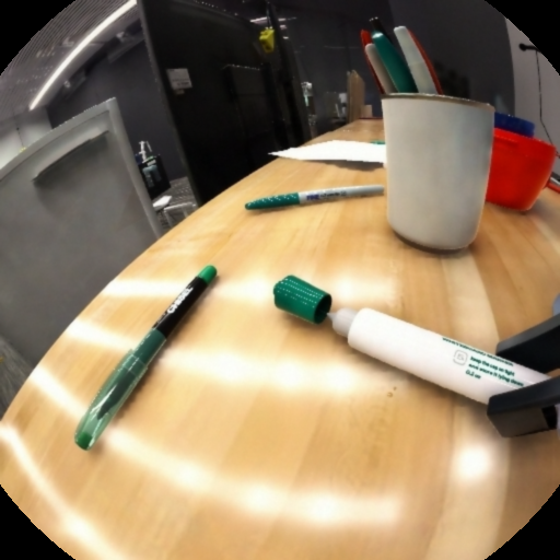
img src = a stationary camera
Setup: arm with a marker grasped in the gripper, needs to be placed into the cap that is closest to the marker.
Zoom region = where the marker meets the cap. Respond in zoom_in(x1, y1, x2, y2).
zoom_in(300, 250, 430, 380)
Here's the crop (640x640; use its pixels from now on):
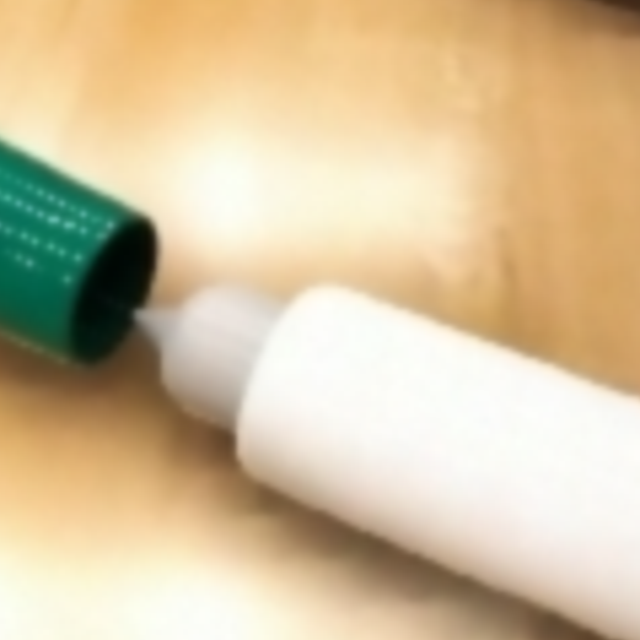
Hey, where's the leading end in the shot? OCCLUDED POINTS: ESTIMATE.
(135, 315)
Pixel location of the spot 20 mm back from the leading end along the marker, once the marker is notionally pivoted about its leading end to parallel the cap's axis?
(329, 406)
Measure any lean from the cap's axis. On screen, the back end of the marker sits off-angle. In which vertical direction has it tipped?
Up
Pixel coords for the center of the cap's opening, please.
(115, 292)
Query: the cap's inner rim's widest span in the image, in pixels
152
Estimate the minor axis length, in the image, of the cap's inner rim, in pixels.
63
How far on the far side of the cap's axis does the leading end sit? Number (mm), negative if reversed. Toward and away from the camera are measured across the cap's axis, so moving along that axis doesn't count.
+1.4
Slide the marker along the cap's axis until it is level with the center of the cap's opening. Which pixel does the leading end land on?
(116, 306)
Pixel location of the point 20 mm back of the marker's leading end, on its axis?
(331, 397)
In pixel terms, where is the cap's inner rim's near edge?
(85, 278)
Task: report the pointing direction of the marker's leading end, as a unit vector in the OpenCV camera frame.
[-0.73, -0.28, 0.62]
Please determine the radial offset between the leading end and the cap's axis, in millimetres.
1.8
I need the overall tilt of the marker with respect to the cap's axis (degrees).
3
